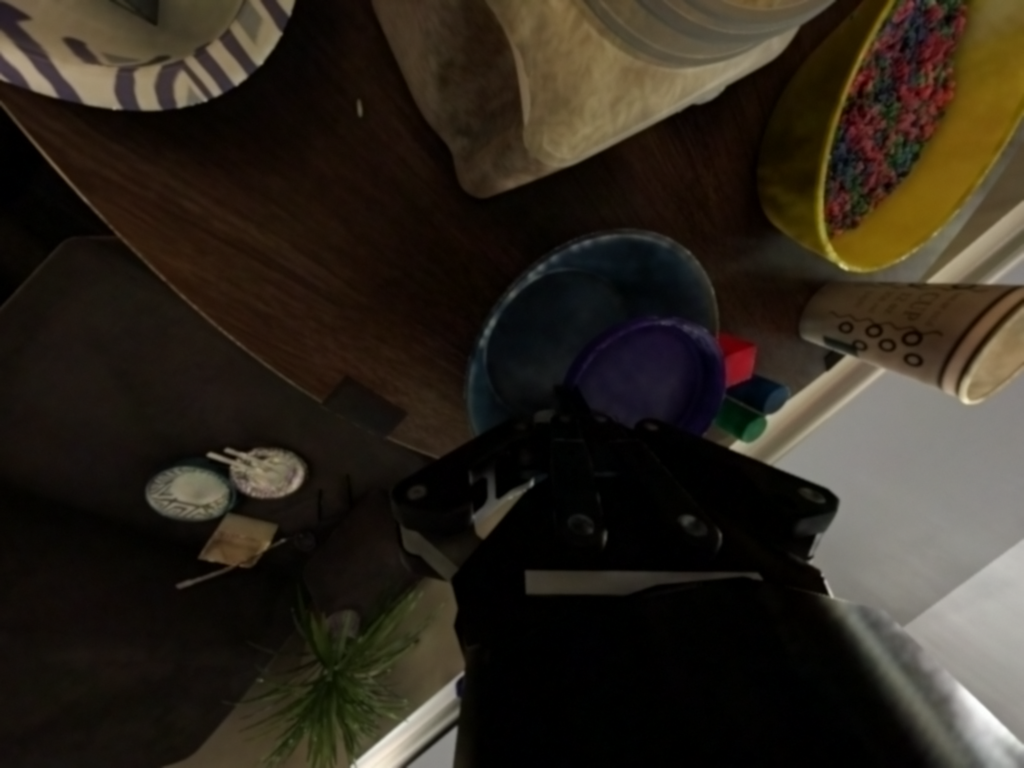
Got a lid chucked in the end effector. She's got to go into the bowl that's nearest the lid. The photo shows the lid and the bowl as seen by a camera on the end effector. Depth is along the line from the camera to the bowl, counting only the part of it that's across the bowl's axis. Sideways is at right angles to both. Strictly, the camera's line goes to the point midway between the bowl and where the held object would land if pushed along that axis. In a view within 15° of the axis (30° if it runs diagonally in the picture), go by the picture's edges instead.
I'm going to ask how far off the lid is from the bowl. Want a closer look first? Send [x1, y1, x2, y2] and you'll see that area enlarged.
[380, 130, 850, 600]
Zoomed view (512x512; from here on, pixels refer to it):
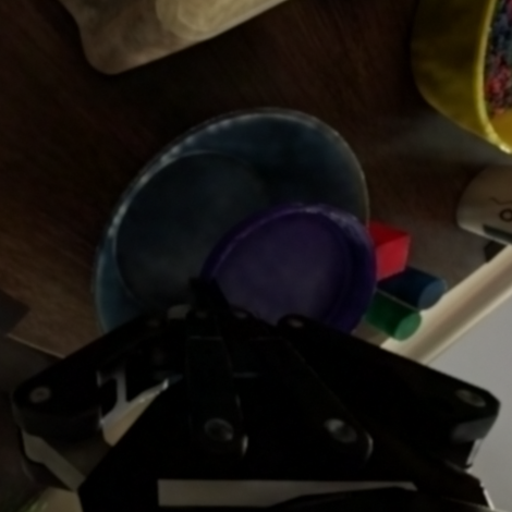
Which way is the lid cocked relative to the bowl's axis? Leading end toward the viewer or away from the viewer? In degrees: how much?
8° away
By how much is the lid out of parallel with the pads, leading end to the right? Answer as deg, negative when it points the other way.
-10
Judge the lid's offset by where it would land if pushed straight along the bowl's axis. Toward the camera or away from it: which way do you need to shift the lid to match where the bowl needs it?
Toward
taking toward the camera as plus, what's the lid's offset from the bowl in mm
-6.6 mm
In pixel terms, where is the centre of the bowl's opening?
(240, 276)
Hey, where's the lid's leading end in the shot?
(274, 287)
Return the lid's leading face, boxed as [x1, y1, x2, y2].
[194, 203, 351, 357]
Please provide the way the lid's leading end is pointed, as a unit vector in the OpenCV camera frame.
[-0.18, -0.38, 0.91]
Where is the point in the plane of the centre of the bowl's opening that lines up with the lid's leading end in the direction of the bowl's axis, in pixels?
(254, 273)
